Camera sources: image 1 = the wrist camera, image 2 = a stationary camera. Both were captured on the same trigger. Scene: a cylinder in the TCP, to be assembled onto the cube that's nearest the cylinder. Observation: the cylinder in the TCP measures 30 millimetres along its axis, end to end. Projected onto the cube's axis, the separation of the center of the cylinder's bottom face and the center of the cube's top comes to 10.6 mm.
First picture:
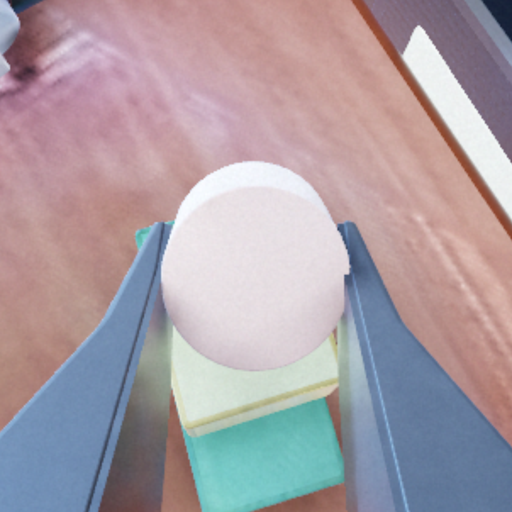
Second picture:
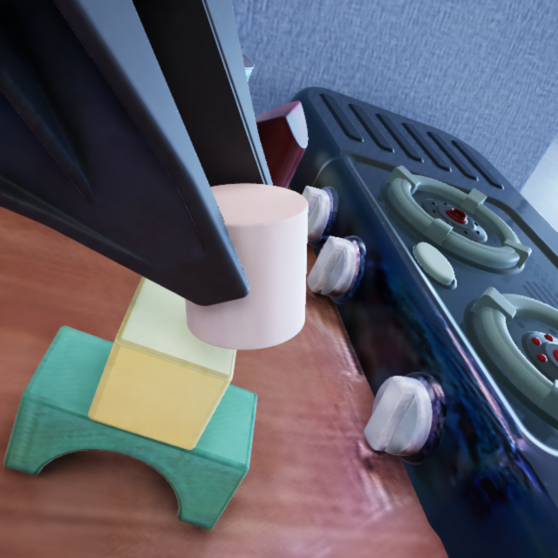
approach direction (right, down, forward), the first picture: [-0.08, 0.35, 0.93]
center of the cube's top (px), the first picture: [244, 327]
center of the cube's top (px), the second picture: [185, 320]
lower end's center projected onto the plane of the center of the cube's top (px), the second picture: [230, 349]
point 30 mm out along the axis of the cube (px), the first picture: [249, 298]
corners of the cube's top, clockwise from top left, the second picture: [143, 267], [244, 304], [233, 380], [114, 340]
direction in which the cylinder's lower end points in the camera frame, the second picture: [-0.01, 0.90, 0.43]

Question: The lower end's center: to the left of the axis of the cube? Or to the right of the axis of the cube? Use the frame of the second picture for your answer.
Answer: right

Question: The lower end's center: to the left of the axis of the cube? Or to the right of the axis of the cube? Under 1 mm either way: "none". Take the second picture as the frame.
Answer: right
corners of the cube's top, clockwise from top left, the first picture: [141, 275], [300, 228], [349, 380], [183, 433]

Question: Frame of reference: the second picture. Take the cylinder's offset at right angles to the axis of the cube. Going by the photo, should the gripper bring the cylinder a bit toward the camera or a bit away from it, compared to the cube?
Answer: A bit away from the camera, 3.2 mm.

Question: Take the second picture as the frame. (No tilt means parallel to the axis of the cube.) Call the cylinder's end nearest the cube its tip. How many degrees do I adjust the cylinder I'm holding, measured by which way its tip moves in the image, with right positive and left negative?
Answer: -24°

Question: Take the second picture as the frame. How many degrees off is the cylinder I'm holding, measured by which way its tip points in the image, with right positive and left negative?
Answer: 24°
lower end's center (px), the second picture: [245, 319]
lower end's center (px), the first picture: [253, 240]
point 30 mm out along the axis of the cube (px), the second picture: [227, 225]

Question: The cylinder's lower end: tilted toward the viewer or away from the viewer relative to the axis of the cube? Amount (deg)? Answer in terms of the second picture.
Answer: toward, 5°

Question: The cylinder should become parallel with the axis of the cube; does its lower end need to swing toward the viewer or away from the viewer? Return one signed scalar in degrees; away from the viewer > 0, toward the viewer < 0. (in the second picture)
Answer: +5
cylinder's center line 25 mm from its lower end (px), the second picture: [244, 222]
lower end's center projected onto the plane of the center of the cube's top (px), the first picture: [251, 253]
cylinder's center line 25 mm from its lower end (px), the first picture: [255, 271]

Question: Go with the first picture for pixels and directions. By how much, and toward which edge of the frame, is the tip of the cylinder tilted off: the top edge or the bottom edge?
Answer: 24° toward the top edge
